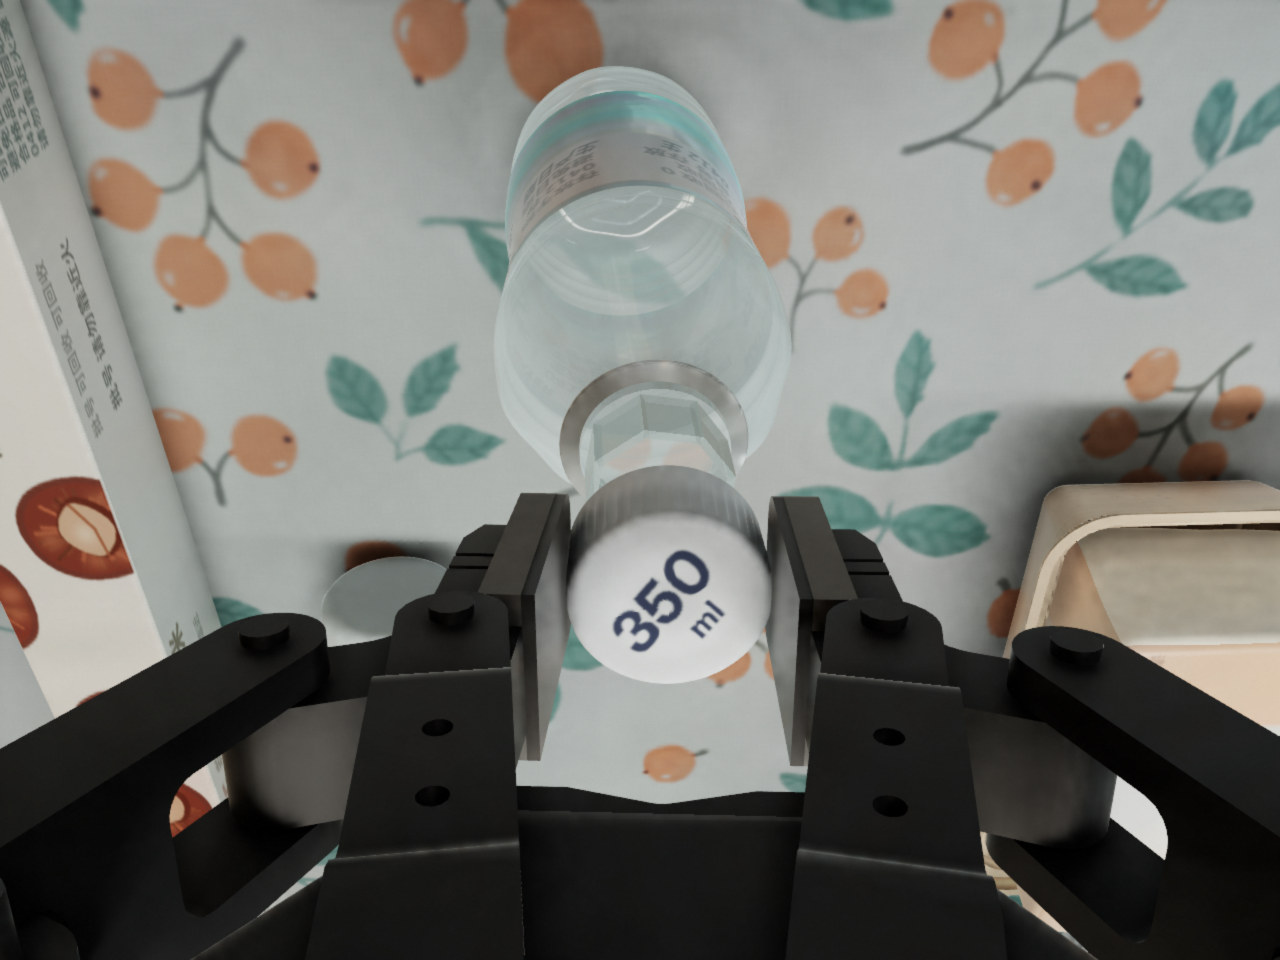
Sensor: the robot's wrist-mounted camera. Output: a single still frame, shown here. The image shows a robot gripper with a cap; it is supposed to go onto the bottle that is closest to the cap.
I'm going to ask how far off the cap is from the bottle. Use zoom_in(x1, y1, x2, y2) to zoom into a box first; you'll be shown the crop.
zoom_in(530, 350, 820, 640)
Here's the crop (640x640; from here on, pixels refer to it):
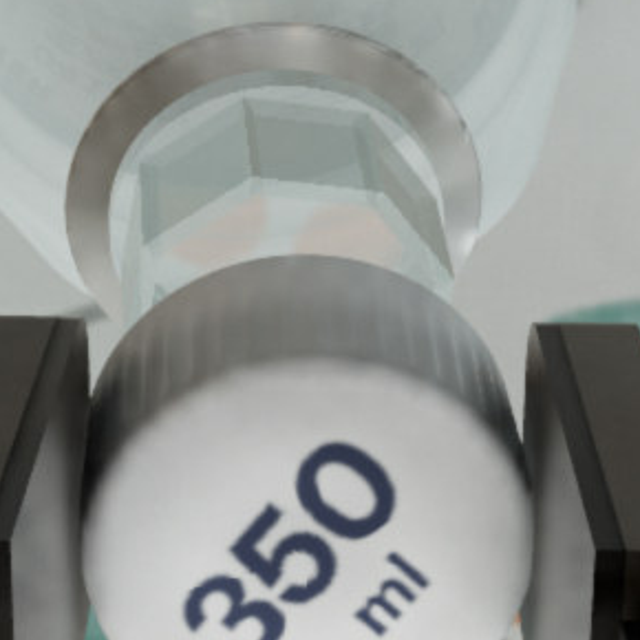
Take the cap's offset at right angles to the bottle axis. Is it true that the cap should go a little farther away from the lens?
No
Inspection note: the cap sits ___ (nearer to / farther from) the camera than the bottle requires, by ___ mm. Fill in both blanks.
Farther from, 2.6 mm
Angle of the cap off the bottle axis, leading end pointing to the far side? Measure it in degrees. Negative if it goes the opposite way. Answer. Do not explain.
+7
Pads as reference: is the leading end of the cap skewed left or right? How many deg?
4° left
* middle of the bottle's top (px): (287, 317)
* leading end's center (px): (298, 443)
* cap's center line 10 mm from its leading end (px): (306, 522)
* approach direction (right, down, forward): [-0.06, -0.56, 0.82]
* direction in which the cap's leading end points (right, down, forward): [-0.03, -0.46, 0.89]
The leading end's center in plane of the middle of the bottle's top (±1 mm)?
no
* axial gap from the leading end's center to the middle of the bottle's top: 11.5 mm
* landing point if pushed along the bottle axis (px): (286, 347)
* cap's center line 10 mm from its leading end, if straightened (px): (309, 537)
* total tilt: 7°
